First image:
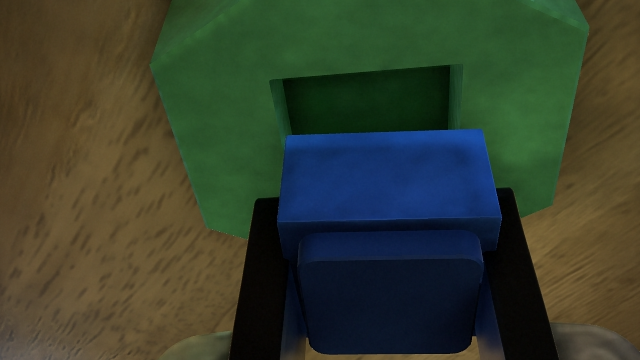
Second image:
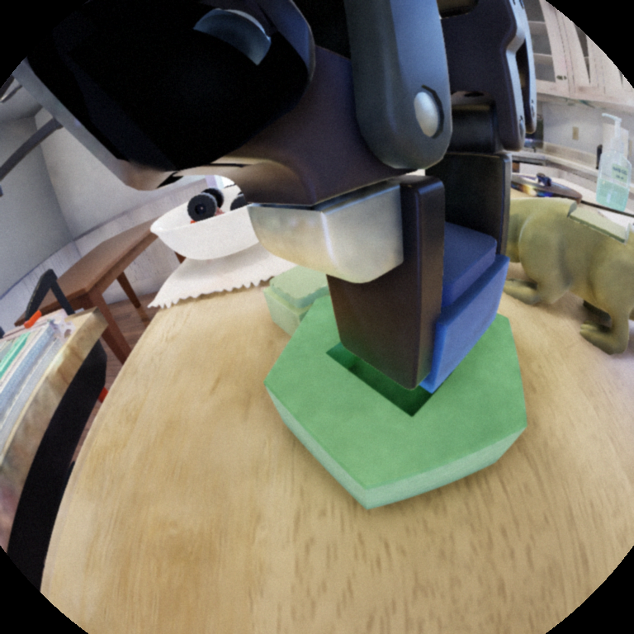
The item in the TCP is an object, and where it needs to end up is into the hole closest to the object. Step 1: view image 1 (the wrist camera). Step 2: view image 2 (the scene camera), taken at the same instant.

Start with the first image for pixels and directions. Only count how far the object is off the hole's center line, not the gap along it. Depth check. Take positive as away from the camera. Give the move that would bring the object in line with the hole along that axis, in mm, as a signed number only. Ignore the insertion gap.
-3.8

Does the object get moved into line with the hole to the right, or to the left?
left

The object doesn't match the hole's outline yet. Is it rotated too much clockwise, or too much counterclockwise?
It's rotated too much clockwise.

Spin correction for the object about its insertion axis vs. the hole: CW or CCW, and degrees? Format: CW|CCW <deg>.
CCW 2

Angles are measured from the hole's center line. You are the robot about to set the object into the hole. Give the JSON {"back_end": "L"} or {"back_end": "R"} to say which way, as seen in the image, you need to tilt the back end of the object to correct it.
{"back_end": "R"}
